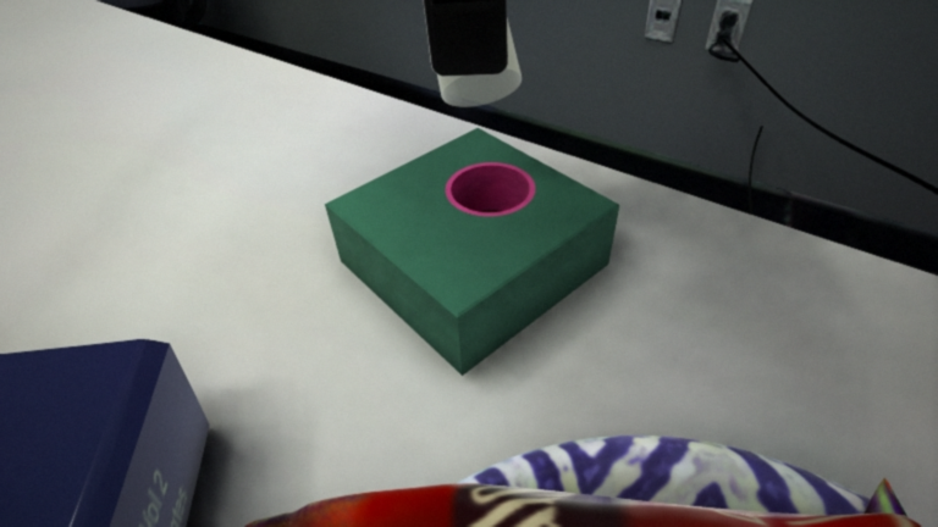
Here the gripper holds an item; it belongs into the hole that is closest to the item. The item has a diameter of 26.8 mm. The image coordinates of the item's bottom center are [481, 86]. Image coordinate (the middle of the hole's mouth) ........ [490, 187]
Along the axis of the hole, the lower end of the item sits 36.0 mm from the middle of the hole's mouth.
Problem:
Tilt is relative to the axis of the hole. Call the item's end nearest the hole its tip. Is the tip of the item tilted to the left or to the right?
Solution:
The tip is tilted to the right.
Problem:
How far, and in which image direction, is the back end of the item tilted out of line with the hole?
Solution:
11° to the left
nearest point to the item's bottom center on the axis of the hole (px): [488, 95]
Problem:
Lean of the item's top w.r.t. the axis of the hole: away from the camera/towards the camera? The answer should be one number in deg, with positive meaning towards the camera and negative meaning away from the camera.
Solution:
-2
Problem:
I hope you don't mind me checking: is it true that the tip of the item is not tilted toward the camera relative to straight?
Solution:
No
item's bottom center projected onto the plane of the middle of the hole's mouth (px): [483, 177]
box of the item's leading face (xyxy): [441, 68, 522, 107]
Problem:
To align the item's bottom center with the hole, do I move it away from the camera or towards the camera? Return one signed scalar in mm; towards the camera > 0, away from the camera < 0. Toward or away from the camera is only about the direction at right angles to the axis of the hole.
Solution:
6.4
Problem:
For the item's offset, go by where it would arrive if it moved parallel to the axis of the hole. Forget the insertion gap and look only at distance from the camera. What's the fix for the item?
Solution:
Move it toward the camera.
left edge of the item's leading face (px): [441, 95]
